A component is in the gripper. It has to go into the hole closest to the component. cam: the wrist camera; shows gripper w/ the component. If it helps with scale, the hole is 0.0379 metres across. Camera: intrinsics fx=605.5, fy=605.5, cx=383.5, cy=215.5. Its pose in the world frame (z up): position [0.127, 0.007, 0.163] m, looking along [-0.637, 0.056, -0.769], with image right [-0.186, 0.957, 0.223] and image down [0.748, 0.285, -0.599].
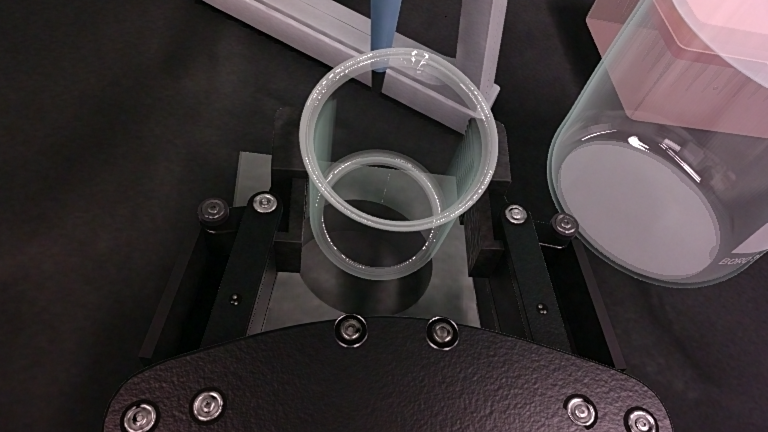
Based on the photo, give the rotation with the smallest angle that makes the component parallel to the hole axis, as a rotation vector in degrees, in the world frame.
[-3, -20, 0]
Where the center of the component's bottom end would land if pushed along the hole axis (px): (371, 233)
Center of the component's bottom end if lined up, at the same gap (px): (371, 237)
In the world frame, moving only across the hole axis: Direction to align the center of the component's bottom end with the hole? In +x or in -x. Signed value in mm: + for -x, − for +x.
-7.7
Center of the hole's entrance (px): (364, 254)
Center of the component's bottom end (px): (378, 215)
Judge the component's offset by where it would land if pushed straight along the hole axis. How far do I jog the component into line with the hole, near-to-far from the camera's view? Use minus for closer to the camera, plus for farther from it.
-7.7 mm
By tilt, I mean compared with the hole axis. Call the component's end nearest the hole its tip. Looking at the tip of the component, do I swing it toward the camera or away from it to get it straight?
Toward
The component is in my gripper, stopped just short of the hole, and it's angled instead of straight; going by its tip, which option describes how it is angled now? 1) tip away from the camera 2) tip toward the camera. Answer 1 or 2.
1
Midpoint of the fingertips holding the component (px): (387, 147)
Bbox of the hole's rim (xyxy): [294, 199, 432, 317]
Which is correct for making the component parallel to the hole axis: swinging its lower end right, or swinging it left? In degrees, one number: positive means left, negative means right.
1
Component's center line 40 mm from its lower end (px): (396, 151)
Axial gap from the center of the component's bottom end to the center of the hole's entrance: 8.2 mm
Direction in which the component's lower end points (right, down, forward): [-0.10, 0.33, 0.94]
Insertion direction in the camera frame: [-0.22, 0.60, 0.77]
